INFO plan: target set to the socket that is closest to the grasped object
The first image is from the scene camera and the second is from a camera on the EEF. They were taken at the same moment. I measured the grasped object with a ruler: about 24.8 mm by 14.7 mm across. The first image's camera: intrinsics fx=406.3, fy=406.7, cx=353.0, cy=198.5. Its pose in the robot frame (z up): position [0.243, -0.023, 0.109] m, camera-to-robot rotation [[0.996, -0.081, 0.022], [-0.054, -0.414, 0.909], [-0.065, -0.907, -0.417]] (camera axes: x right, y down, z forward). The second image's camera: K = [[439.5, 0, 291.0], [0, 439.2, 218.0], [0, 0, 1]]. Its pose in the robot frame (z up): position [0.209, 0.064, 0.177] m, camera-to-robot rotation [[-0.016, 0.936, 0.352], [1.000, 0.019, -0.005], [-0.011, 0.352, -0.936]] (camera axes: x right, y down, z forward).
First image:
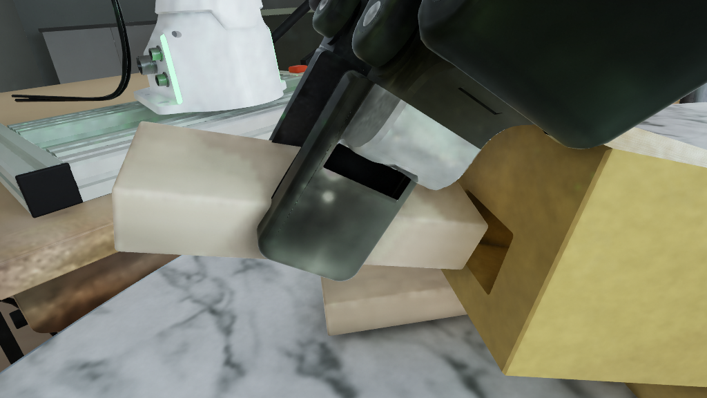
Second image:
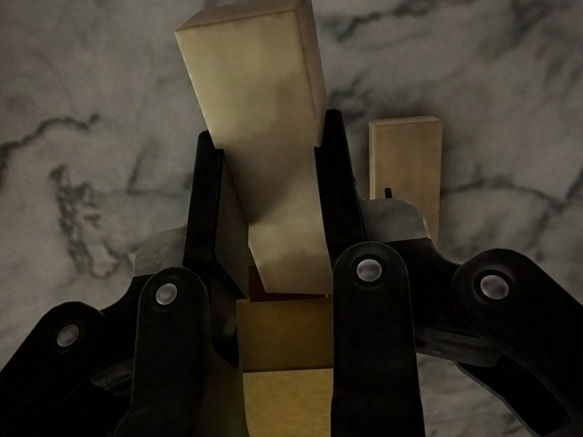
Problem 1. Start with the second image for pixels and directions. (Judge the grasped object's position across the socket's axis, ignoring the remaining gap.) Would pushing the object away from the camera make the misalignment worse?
No
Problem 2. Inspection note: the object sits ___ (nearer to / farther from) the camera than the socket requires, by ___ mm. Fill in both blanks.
Nearer to, 1.7 mm
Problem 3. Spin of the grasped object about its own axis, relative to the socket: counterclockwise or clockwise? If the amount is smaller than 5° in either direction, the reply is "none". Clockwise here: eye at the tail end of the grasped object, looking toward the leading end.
clockwise
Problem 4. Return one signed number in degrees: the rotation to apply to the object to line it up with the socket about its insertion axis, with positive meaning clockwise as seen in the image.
-13
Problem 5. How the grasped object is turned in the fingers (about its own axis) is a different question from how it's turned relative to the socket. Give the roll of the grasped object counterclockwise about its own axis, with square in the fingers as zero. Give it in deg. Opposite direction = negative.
-11
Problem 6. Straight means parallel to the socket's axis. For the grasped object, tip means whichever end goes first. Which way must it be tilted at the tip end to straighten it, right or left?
left
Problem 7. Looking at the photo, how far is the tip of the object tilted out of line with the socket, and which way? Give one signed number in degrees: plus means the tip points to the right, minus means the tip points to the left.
8°
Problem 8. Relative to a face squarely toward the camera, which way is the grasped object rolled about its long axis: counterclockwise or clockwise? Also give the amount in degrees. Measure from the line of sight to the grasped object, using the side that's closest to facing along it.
clockwise, 20°
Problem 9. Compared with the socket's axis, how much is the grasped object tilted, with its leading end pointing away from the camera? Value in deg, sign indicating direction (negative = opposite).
1
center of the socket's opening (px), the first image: (476, 237)
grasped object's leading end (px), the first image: (455, 215)
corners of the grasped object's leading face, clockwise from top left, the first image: (448, 166), (491, 226), (462, 271), (427, 207)
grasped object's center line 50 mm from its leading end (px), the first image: (259, 195)
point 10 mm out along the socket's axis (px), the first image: (438, 232)
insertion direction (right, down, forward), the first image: [0.97, 0.14, 0.21]
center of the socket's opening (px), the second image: (284, 281)
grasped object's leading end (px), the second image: (310, 276)
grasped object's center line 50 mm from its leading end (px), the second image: (272, 126)
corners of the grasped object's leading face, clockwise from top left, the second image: (276, 259), (353, 259), (348, 296), (265, 294)
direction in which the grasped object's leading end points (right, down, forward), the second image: [0.20, 0.77, 0.60]
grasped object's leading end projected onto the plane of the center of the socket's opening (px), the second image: (310, 283)
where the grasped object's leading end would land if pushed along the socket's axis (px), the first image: (465, 217)
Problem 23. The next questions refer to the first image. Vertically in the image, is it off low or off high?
High
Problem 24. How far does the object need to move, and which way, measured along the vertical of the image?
4.5 mm toward the bottom
